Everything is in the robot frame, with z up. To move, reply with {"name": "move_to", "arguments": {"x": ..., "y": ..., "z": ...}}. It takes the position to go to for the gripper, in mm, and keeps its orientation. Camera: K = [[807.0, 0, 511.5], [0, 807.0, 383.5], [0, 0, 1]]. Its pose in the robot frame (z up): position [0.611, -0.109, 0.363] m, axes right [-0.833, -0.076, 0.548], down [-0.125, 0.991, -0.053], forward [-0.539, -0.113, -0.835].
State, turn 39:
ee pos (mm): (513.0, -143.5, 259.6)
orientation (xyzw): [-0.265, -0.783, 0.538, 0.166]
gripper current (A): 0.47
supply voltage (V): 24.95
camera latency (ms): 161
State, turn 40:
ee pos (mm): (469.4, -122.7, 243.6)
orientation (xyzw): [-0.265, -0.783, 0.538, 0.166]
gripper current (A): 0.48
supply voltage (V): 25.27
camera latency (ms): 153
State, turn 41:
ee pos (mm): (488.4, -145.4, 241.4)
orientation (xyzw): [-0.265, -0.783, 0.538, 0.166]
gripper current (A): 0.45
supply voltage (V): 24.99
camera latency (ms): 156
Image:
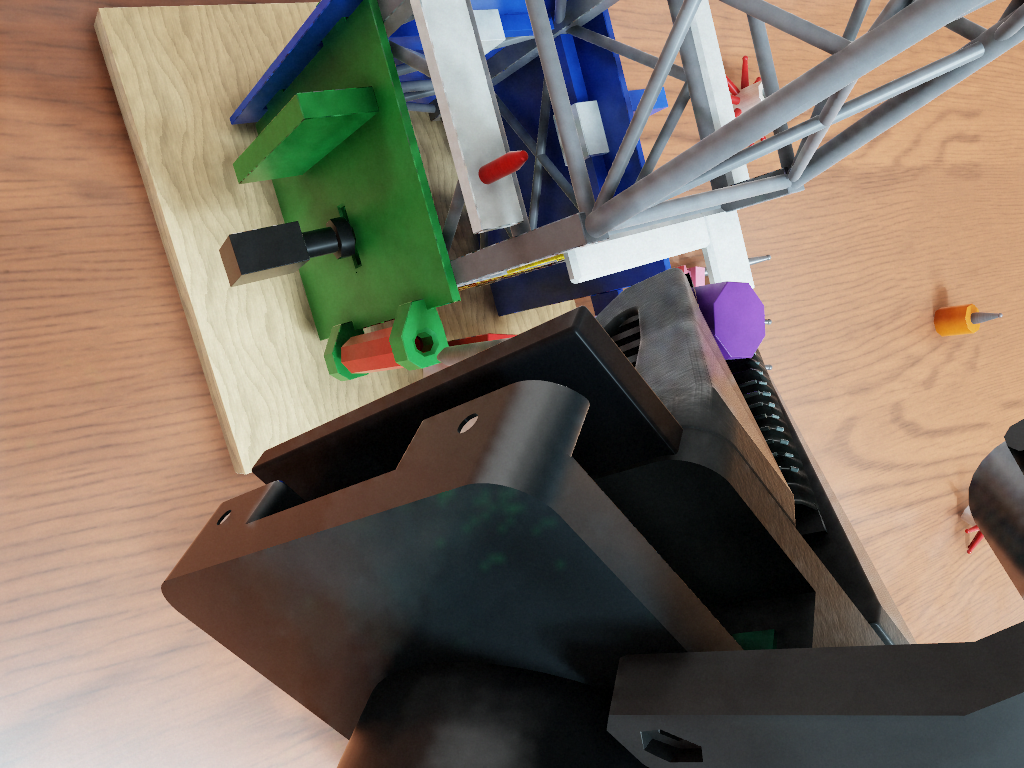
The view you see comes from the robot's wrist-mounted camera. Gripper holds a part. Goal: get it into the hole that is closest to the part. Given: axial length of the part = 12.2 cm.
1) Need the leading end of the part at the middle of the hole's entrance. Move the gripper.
{"name": "move_to", "arguments": {"x": 489.9, "y": -151.0, "z": 233.6}}
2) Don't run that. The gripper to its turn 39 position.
{"name": "move_to", "arguments": {"x": 513.0, "y": -143.5, "z": 259.6}}
